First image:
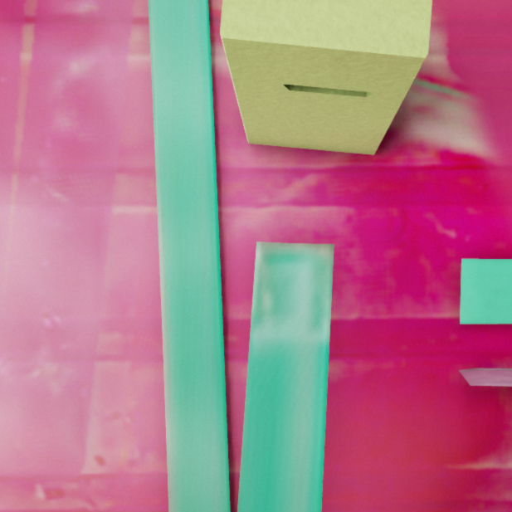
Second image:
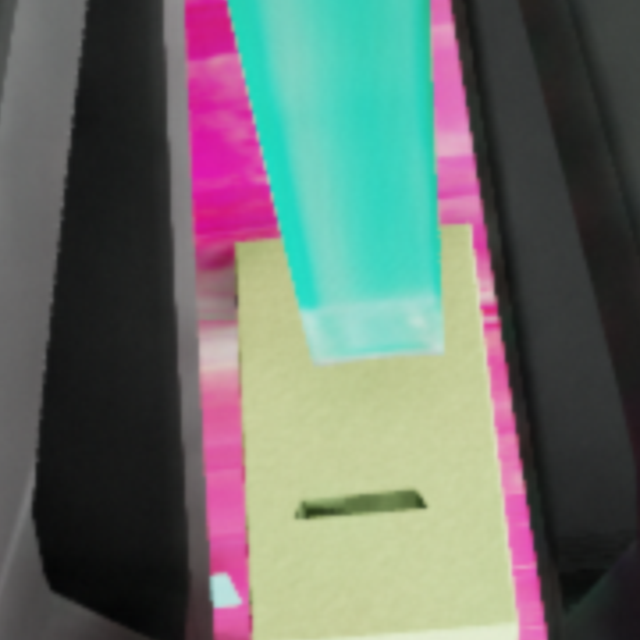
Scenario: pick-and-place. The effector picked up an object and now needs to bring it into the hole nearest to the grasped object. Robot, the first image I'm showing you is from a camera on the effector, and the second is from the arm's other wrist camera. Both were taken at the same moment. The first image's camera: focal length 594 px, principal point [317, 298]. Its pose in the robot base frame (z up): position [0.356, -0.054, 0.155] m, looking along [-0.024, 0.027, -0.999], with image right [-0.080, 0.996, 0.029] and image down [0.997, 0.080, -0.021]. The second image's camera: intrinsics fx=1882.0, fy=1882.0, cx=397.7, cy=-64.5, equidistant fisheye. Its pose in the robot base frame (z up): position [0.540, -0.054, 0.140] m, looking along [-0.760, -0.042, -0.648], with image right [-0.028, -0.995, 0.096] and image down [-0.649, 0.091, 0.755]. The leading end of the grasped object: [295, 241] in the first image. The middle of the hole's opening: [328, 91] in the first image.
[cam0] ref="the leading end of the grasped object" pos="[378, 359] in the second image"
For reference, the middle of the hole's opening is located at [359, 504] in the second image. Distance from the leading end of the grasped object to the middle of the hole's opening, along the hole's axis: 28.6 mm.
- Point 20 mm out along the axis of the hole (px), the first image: [320, 194]
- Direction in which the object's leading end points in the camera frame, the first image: [0.06, -0.98, 0.18]
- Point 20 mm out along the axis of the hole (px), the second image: [352, 439]
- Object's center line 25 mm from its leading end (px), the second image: [369, 284]
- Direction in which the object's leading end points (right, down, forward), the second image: [0.03, 0.52, 0.85]
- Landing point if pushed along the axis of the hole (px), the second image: [386, 459]
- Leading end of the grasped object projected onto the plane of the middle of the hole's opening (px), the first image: [307, 100]

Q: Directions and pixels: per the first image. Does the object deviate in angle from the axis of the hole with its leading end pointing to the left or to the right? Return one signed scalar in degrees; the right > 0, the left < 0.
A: -1

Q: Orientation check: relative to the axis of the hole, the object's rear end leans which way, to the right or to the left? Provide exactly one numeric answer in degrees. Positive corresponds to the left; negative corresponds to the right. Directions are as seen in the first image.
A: -1

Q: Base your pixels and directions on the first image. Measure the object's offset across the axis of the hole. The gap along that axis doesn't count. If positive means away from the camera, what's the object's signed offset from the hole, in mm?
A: +6 mm

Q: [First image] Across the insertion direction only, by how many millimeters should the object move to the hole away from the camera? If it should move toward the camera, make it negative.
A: -6 mm

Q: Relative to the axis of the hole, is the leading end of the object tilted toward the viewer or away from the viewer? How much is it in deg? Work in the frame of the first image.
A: 9° away

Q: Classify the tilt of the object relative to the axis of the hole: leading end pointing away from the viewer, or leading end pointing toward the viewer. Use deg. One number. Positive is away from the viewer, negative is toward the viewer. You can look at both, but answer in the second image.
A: 9

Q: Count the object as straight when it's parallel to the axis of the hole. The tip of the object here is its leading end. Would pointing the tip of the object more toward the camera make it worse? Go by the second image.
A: No
